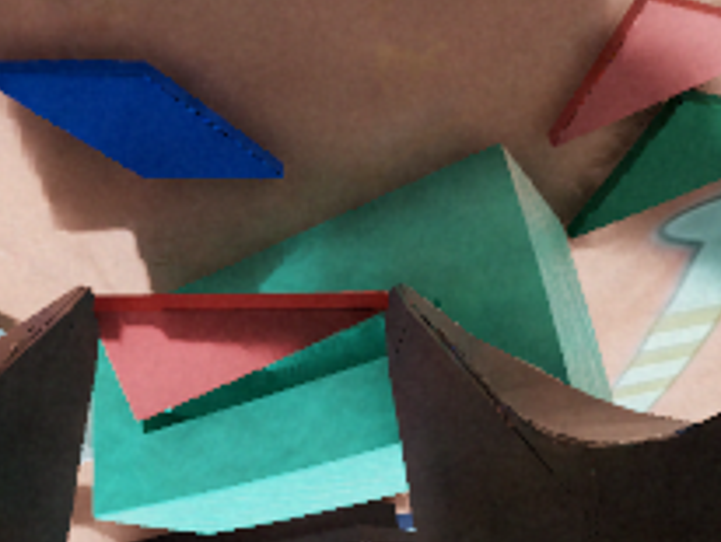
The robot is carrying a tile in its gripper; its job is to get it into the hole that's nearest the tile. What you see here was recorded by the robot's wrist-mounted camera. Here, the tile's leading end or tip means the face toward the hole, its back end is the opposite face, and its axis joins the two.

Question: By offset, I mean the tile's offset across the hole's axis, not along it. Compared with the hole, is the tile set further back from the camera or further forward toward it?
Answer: Further back

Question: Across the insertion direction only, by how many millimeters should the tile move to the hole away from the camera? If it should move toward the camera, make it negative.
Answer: -3 mm

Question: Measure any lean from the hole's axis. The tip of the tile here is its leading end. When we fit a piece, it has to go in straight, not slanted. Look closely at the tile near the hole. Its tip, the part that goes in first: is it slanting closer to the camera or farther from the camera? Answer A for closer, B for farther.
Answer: A
